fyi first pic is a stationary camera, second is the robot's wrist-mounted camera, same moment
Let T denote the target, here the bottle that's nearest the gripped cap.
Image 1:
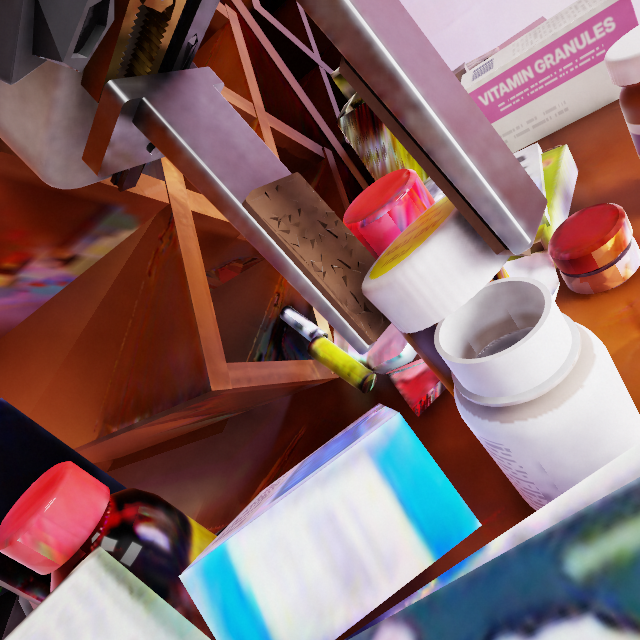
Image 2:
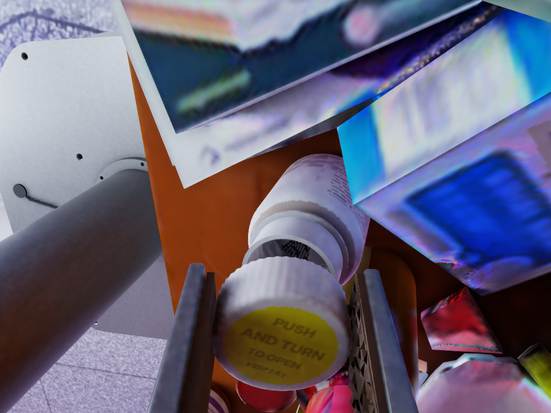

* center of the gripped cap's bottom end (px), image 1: [455, 277]
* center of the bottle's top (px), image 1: [488, 317]
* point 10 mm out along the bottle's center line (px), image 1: [470, 290]
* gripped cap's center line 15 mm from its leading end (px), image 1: [413, 234]
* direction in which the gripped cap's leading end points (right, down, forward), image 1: [0.71, 0.68, 0.16]
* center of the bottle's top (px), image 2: [287, 278]
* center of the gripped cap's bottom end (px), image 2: [281, 307]
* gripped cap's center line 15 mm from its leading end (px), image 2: [281, 348]
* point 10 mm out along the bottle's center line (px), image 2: [279, 296]
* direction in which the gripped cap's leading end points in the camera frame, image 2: [0.02, -0.53, 0.85]
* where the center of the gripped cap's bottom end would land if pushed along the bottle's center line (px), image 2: [293, 280]
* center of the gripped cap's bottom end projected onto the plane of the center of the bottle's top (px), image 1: [481, 319]
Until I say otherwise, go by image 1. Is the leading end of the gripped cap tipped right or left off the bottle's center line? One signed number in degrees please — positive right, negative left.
10
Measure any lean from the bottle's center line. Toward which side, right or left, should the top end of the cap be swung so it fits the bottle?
right
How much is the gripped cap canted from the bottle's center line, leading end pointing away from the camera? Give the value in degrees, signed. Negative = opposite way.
-13
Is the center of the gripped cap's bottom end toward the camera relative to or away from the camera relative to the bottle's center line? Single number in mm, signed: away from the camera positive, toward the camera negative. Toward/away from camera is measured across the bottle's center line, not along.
1.0
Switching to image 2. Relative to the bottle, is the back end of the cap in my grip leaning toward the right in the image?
Yes
